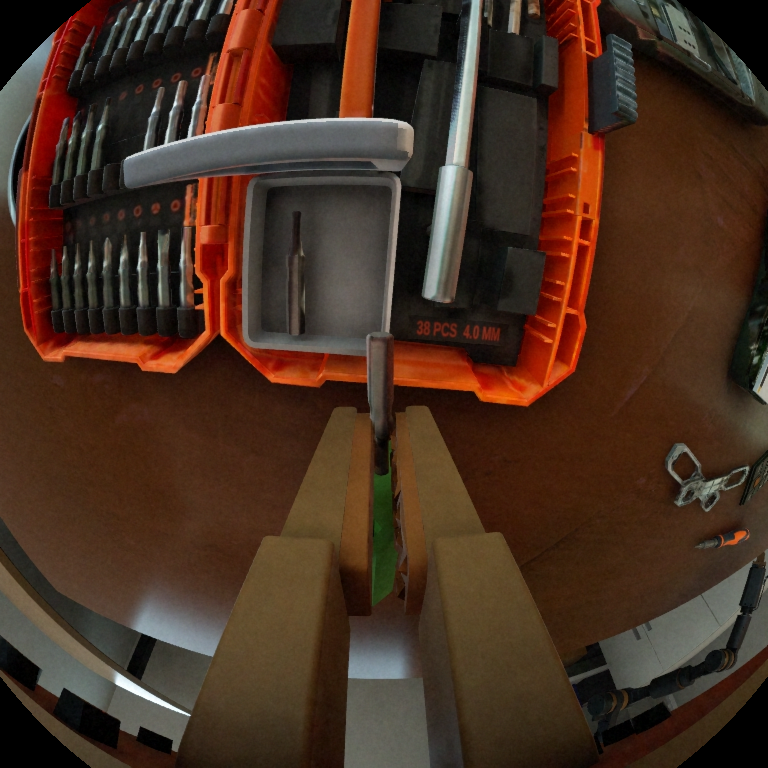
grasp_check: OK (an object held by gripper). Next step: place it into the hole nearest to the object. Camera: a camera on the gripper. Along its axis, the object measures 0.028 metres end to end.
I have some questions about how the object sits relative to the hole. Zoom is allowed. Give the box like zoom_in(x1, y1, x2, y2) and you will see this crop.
zoom_in(280, 310, 550, 580)
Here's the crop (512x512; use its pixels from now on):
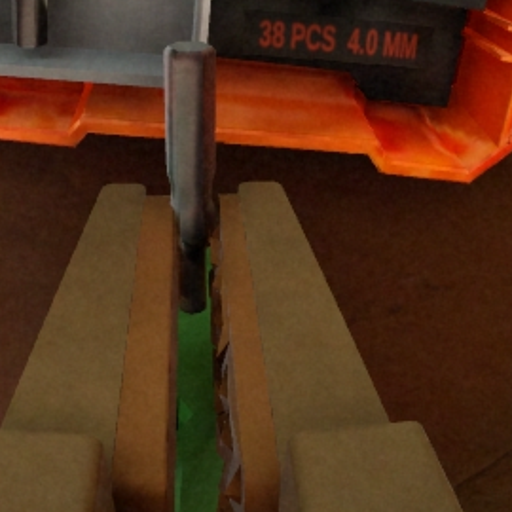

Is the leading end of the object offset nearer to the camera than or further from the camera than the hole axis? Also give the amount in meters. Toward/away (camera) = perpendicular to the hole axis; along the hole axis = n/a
0.0038 m further

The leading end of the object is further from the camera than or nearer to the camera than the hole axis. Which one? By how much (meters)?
0.0038 m further

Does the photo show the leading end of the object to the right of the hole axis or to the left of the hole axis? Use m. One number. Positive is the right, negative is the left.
0.0022

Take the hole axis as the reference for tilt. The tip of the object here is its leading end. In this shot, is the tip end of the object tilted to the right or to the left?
It's tilted to the right.

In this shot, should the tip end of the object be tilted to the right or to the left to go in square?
It should be tilted to the left.
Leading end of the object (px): x=193, y=307
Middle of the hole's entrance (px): x=166, y=413
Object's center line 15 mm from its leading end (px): x=191, y=181
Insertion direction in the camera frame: [-0.06, 0.92, 0.40]
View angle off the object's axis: 52°
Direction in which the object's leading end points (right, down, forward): [0.01, 0.92, 0.39]
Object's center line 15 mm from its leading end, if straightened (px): x=201, y=182
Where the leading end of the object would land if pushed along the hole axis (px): x=187, y=390
